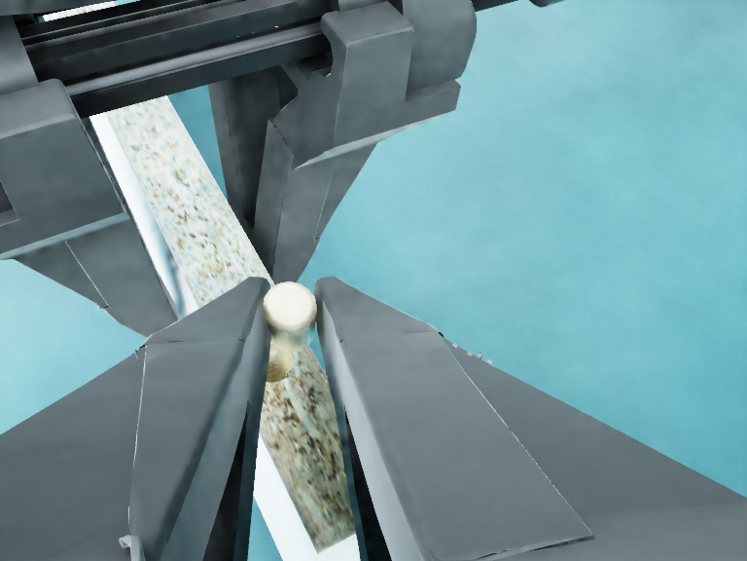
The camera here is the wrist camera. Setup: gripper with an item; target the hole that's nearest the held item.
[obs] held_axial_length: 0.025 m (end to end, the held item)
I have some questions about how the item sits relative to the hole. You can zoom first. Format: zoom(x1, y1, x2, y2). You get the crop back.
zoom(160, 200, 430, 470)
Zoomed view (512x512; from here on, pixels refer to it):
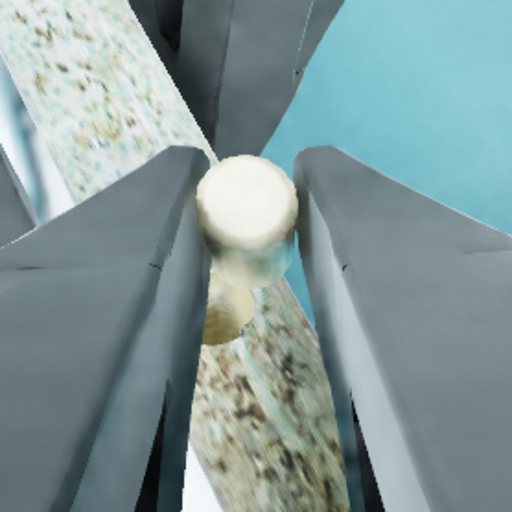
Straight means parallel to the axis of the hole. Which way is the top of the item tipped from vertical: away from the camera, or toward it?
toward
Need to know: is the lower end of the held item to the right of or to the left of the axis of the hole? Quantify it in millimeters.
Right, 3.7 mm
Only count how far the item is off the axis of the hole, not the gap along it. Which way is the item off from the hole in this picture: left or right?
right
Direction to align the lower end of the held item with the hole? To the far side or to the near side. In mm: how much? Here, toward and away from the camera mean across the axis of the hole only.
Near side, 0.5 mm
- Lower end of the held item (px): (250, 251)
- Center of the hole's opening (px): (214, 307)
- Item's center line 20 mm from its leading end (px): (247, 209)
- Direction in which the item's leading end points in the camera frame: [-0.10, 0.24, 0.97]
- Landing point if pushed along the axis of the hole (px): (252, 300)
